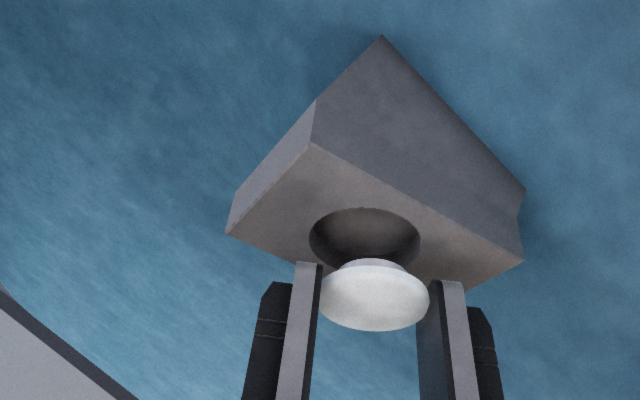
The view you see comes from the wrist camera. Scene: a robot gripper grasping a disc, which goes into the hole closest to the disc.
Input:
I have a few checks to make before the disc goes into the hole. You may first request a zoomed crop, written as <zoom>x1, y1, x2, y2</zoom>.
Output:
<zoom>270, 140, 480, 350</zoom>
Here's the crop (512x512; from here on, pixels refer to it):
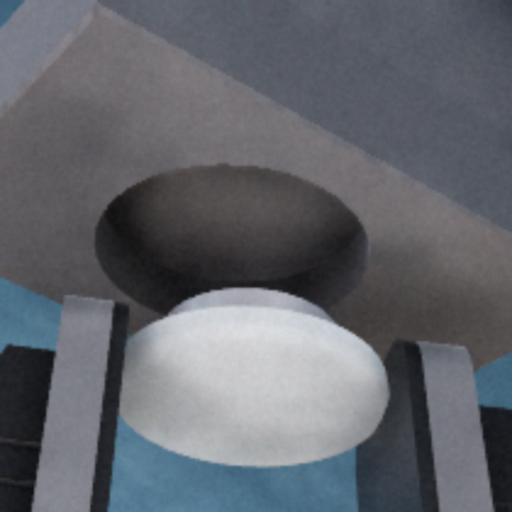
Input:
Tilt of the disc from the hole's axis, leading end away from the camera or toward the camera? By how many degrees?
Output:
1° toward
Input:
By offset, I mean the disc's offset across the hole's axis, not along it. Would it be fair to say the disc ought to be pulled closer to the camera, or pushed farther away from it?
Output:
pulled
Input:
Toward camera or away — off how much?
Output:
2.0 mm away from the camera.
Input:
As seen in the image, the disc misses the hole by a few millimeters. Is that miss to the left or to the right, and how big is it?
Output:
To the right, 2.5 mm
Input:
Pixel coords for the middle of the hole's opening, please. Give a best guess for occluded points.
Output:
[230, 253]
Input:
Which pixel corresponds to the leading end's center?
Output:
[250, 337]
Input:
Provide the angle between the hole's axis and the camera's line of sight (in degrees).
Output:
54
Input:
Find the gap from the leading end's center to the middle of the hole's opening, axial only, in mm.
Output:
9.7
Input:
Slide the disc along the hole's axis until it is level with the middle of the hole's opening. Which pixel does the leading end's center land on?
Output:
[252, 264]
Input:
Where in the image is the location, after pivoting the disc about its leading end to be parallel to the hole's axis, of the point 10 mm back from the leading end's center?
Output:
[247, 419]
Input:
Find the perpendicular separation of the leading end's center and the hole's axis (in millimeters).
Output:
3.2
